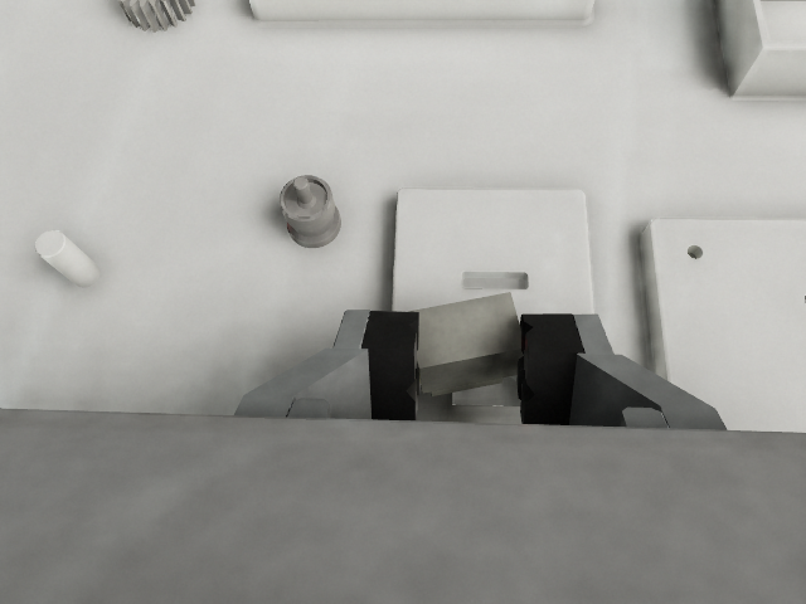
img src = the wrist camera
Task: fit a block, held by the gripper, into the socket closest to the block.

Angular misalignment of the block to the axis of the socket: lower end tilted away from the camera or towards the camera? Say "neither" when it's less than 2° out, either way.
Towards
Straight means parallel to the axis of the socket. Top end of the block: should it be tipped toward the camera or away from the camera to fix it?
toward
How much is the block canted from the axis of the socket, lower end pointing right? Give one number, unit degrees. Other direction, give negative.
2
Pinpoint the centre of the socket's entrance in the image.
(492, 384)
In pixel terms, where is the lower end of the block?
(463, 373)
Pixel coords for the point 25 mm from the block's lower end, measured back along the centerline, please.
(465, 331)
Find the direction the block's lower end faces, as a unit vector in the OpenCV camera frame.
[0.06, 0.42, 0.90]
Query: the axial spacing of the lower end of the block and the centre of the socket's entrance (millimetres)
4 mm
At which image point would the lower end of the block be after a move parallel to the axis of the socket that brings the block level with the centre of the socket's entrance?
(462, 378)
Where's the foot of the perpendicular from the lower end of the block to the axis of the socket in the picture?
(494, 379)
